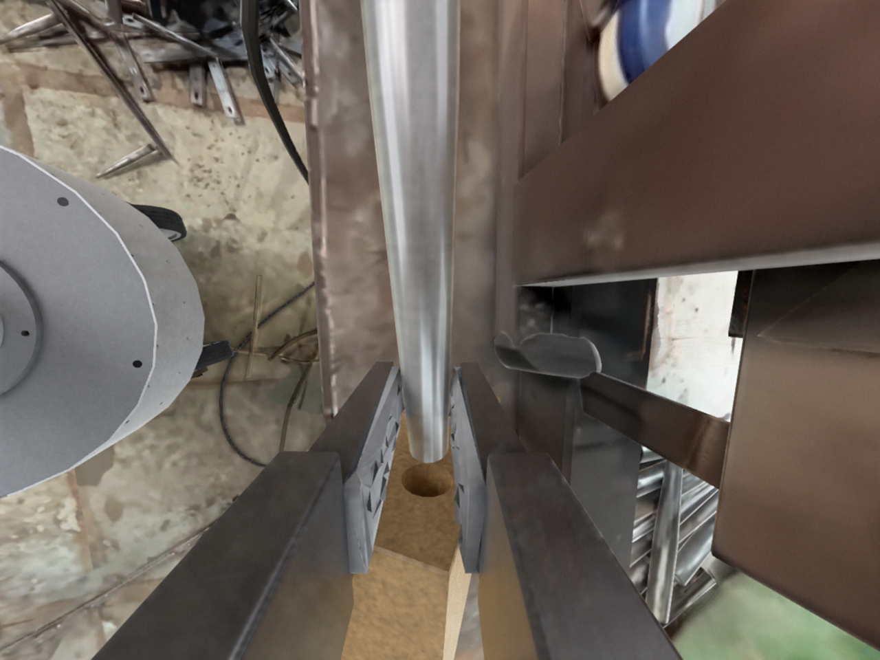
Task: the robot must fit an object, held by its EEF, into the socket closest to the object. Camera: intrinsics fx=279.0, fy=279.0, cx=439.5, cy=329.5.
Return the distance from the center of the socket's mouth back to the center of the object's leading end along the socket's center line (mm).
9.1 mm
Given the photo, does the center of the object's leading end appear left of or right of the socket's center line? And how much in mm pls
right, 0.1 mm
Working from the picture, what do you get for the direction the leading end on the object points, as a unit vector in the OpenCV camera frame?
[0.02, 0.92, 0.40]
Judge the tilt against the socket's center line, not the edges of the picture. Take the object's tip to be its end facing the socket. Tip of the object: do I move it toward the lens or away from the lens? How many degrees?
Toward the lens, 17°
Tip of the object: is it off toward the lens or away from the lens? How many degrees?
Away from the lens, 17°
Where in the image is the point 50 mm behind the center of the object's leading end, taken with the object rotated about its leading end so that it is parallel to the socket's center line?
(440, 275)
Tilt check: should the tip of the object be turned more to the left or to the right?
left
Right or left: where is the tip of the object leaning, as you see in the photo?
right
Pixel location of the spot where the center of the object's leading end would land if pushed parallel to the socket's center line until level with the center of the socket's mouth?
(427, 479)
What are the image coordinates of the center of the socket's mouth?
(427, 478)
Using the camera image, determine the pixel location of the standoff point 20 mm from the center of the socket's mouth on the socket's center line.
(431, 413)
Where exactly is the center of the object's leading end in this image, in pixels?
(429, 450)
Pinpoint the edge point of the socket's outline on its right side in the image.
(453, 480)
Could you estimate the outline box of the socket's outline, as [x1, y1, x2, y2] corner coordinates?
[401, 463, 453, 497]
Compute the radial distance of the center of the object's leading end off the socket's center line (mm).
0.5 mm
